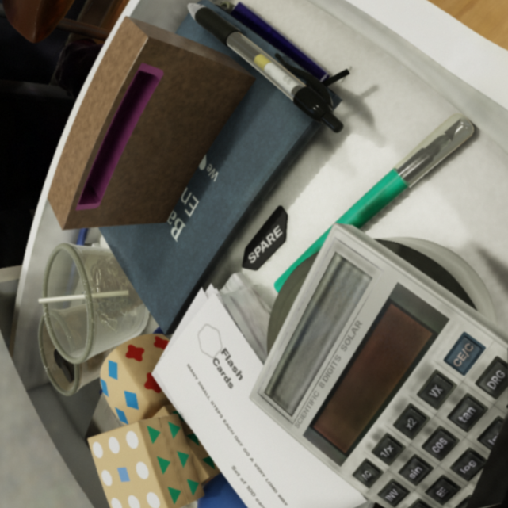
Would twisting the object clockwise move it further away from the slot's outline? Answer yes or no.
No
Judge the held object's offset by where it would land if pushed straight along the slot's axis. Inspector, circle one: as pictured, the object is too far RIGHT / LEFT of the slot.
Right
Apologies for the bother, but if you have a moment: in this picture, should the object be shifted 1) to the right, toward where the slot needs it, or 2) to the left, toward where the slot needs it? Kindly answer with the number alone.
2
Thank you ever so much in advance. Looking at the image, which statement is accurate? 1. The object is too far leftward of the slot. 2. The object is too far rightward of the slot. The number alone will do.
2
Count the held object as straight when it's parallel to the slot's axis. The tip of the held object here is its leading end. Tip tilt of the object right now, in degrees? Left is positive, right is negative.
+9°
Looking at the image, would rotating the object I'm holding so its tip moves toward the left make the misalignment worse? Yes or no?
Yes
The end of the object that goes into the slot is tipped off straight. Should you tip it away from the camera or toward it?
toward
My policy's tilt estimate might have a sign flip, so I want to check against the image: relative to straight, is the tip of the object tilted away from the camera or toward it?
The tip is tilted away from the camera.
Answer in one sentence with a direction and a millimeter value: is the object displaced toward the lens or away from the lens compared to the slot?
It is displaced 4.8 mm toward the lens.
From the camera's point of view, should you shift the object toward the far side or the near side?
The far side
